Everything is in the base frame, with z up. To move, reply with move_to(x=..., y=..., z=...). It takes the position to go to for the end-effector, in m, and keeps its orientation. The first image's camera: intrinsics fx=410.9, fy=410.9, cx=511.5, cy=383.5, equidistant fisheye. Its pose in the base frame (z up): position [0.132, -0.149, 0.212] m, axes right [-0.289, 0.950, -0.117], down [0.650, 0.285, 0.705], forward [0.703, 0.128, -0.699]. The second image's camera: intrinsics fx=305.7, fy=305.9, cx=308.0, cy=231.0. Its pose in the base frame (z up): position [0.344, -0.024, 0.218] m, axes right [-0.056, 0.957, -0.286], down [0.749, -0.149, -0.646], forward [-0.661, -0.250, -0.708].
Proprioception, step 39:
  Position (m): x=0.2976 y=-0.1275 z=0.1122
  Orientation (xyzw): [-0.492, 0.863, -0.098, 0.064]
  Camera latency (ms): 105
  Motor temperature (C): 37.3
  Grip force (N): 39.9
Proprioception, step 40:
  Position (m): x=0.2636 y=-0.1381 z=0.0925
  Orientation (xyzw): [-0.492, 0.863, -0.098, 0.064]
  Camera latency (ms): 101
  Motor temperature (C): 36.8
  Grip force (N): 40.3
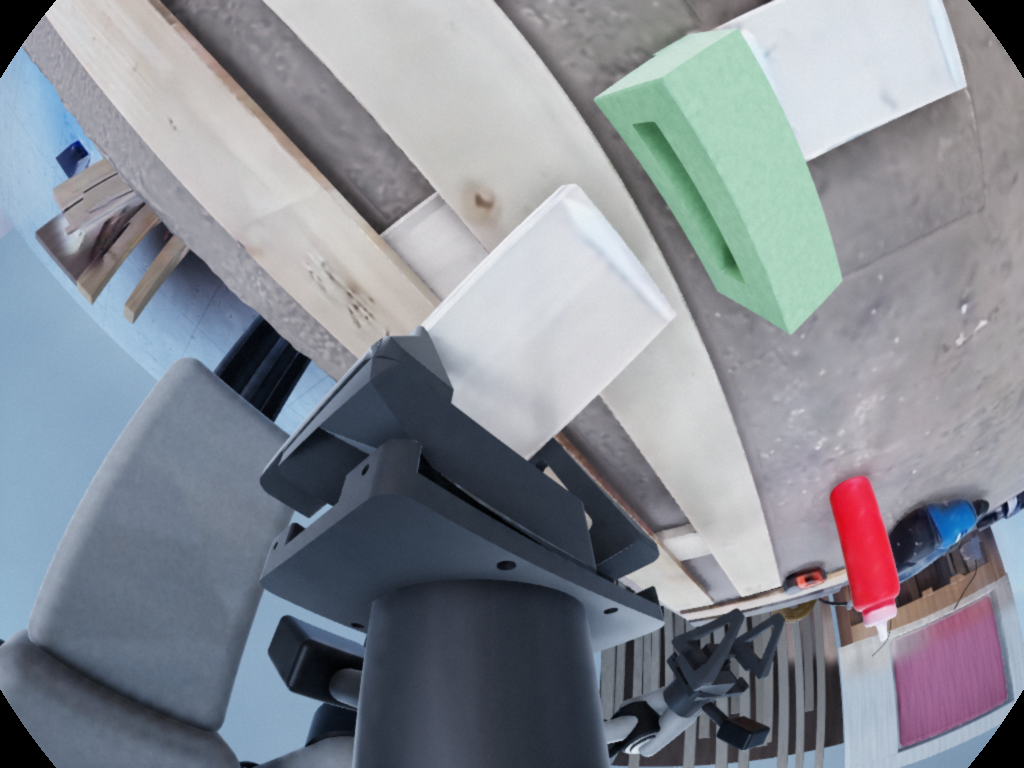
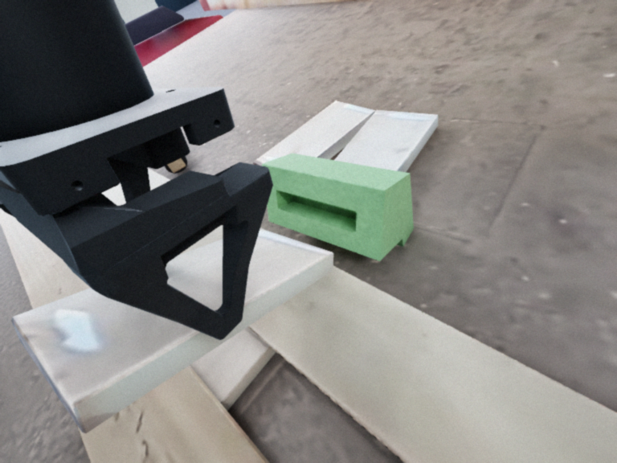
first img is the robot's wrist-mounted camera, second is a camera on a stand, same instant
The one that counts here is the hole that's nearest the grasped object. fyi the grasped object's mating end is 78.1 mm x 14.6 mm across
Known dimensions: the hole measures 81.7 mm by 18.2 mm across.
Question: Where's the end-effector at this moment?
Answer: x=0.2636 y=-0.1381 z=0.0925

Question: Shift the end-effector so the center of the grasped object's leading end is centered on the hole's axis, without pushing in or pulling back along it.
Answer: move_to(x=0.2558, y=-0.1376, z=0.1086)

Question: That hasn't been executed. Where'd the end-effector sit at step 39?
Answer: x=0.2976 y=-0.1275 z=0.1122

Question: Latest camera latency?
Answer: 101 ms

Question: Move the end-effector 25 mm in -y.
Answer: move_to(x=0.2636, y=-0.1631, z=0.0925)
